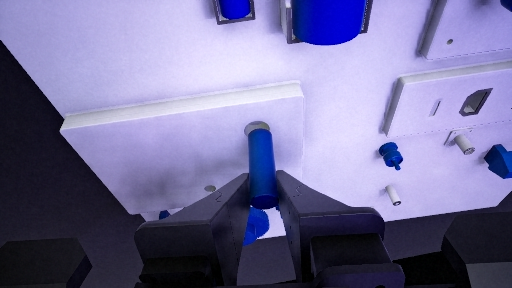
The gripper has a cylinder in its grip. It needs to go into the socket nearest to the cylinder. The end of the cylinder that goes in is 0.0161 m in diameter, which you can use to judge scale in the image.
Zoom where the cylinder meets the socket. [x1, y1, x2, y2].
[170, 70, 310, 210]
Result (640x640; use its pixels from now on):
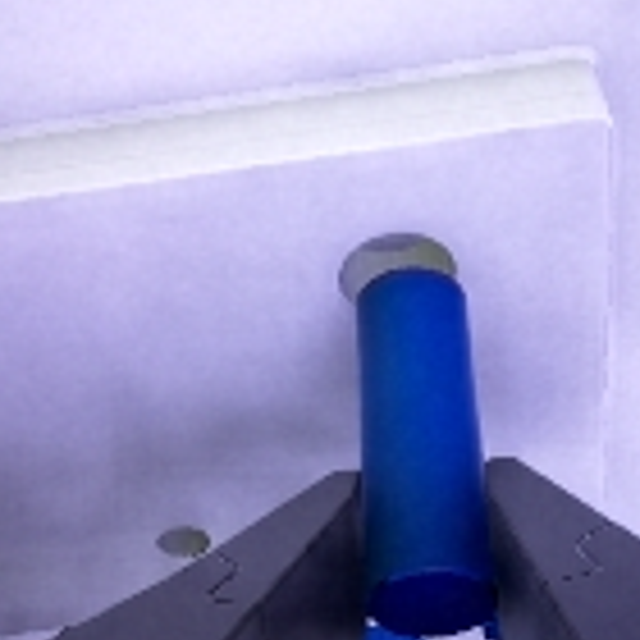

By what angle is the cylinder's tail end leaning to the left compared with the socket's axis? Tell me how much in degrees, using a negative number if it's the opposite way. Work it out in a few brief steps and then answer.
Leading end at [411, 304]
30 mm back along its center line: [422, 473]
If it were straight, that would be at [435, 472]
The difference has a component of 13.2 px to the left
At about 7.79 px/mm, that's 13.2 / 7.79 = 1.7 mm
Its tail end leans asin(1.7 / 30) = 3° that way, so its leading end points to the right
Answer: 3

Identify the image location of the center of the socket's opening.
[397, 276]

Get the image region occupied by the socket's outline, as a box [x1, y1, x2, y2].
[339, 234, 455, 316]

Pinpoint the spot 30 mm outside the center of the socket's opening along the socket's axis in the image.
[420, 440]

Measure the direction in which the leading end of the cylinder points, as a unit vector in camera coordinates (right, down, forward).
[-0.04, -0.74, 0.67]

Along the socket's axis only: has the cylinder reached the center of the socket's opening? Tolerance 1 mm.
No

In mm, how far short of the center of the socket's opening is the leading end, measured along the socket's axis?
3.6 mm

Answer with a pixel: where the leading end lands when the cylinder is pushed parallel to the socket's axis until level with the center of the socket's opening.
[408, 286]
